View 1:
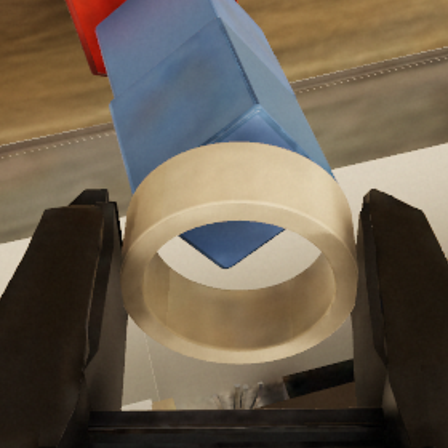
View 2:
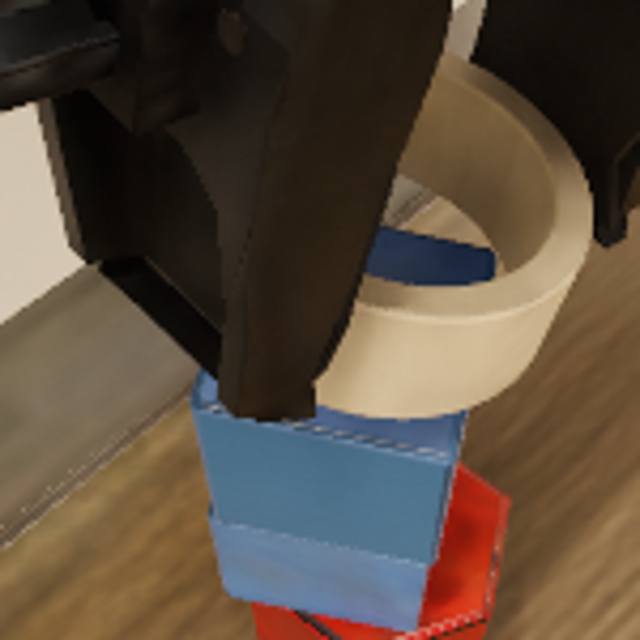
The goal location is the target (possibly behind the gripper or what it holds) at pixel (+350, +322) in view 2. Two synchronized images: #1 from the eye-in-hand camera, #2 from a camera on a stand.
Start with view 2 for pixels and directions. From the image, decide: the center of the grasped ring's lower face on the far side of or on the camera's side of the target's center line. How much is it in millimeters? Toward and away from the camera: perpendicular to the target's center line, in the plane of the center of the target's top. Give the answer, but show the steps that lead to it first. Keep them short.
View 2: leading end at [365, 269], target at [350, 322]
View 1: leading end at [239, 228], target at [241, 197]
Let g be the gap along the axis, d the offset away from view 2's camera, and s the offset to the right in view 2
s ≈ 1.6 mm
In view 2 it looks 5.7 mm out along the axis: 0.55 g + 0.83 d - 0.01 s = 5.7
In view 1 it looks -2.4 mm across the axis (right is positive): -0.84 d - 0.53 s = -2.4
Solving: g = 7.6 mm, d = 1.8 mm
Answer: 1.8 mm to the far side
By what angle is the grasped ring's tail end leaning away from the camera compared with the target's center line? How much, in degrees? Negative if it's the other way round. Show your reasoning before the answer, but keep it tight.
Leading end at [365, 269]
10 mm back along its center line: [387, 200]
If it were straight, that would be at [368, 210]
The difference has a component of 12.6 px away from the camera
At about 7.99 px/mm, that's 12.6 / 7.99 = 1.6 mm
Its tail end leans asin(1.6 / 10) = 9° that way, so its leading end points towards the camera
Answer: 9
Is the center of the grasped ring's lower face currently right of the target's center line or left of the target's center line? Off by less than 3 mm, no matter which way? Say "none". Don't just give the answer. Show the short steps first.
Leading end at [365, 269], target at [350, 322]
Gap along the axis ≈ 7.6 mm
Pushed straight on, it lands at [364, 309]
Its miss has a component of 13.9 px right
Scale that way ≈ 8.91 px/mm
Offset = 13.9 / 8.91 = 1.6 mm
Answer: none
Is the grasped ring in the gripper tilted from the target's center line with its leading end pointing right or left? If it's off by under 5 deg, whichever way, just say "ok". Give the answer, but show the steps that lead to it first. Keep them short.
Leading end at [365, 269]
10 mm back along its center line: [387, 200]
If it were straight, that would be at [368, 210]
The difference has a component of 19.9 px right
At about 9.98 px/mm, that's 19.9 / 9.98 = 2.0 mm
Its tail end leans asin(2.0 / 10) = 12° that way, so its leading end points left
Answer: Left
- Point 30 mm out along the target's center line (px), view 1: [287, 317]
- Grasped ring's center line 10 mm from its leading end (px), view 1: [239, 268]
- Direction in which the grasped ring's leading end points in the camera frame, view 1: [-0.01, -0.70, 0.71]
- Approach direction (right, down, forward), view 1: [-0.26, -0.69, 0.67]
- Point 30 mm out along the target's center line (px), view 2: [353, 137]
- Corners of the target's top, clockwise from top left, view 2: [253, 193], [502, 245], [455, 464], [182, 407]
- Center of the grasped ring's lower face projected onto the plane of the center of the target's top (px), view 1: [229, 200]
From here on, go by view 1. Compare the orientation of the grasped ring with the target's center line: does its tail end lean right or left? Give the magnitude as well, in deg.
14 deg left
